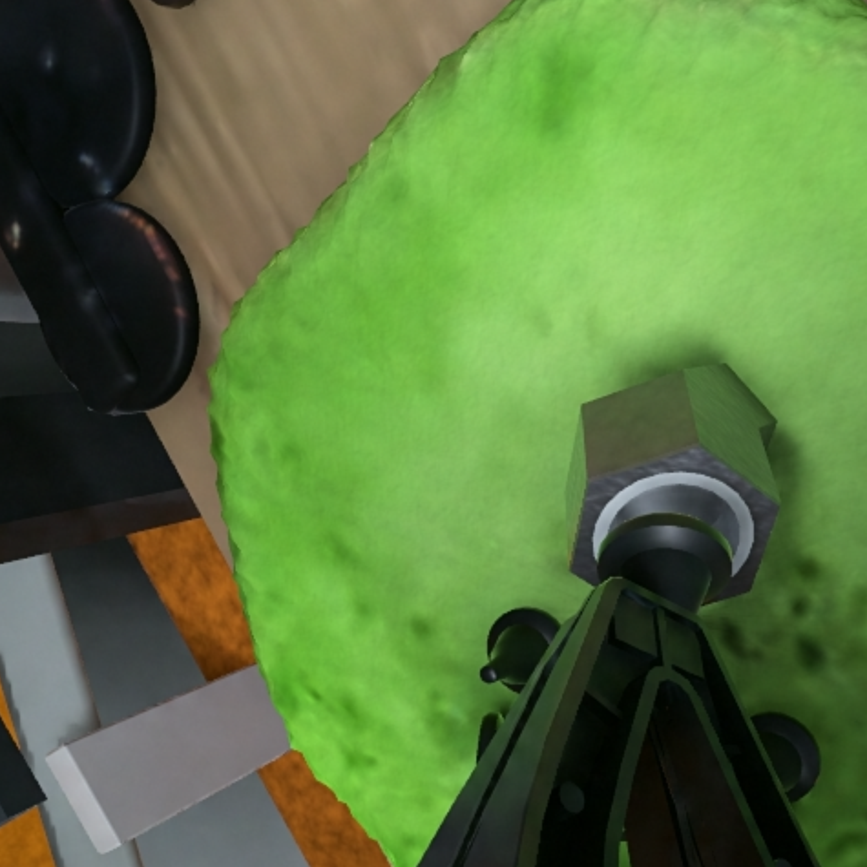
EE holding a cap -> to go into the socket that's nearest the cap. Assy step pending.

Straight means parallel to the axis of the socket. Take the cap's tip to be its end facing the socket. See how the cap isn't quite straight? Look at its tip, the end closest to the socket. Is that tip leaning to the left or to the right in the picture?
Right

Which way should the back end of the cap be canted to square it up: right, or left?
It should be canted right.

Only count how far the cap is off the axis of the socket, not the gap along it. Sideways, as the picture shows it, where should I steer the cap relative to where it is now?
Further right

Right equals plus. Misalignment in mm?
-1 mm

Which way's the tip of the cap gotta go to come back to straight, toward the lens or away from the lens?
Away

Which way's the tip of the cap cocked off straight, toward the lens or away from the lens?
Toward

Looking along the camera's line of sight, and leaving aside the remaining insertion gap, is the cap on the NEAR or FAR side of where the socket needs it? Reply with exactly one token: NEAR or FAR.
NEAR

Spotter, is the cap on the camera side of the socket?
Yes

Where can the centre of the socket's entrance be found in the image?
[673, 540]

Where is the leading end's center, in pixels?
[664, 552]

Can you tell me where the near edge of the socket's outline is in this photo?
[664, 485]

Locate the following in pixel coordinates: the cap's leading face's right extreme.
[732, 548]

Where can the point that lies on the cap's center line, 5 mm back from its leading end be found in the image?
[664, 586]

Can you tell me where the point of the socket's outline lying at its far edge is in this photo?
[681, 590]

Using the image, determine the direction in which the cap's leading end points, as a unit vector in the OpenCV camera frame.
[0.03, -0.81, 0.59]

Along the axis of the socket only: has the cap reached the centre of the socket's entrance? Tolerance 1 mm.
no

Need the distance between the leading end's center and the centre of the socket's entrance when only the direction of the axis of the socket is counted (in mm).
11

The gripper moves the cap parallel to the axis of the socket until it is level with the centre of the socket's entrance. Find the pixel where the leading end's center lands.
[656, 498]
